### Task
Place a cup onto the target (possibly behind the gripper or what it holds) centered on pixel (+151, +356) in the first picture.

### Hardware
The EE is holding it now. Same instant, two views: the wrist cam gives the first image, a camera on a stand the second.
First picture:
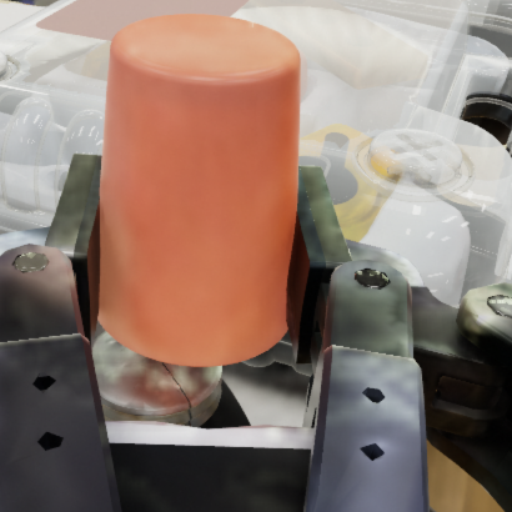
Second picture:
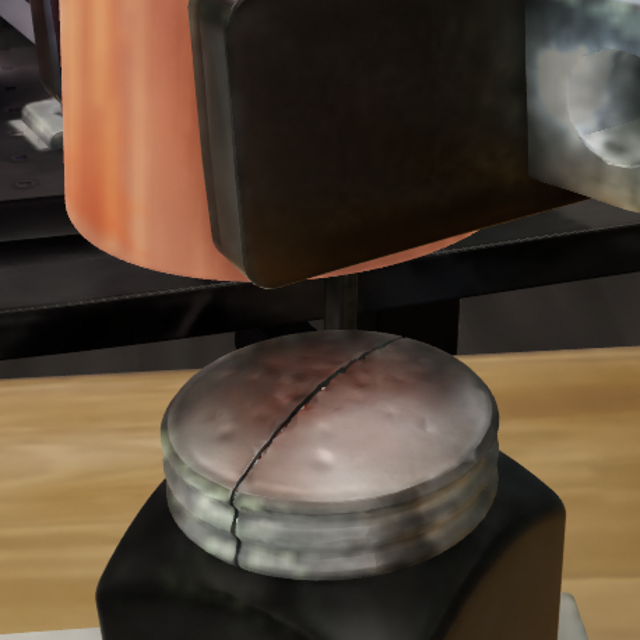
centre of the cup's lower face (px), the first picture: (192, 300)
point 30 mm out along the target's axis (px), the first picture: (150, 241)
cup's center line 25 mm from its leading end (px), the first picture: (198, 191)
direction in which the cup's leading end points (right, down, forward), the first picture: [-0.04, 0.78, 0.62]
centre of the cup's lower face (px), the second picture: (294, 183)
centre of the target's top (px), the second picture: (340, 382)
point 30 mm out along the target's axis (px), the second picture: (338, 48)
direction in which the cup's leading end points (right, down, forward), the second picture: [0.07, 0.78, 0.63]
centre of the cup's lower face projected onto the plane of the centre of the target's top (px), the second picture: (298, 343)
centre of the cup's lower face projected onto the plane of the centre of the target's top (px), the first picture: (190, 356)
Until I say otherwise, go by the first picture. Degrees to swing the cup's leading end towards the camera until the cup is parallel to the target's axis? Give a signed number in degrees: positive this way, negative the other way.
-1
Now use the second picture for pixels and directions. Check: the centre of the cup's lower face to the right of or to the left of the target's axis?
left
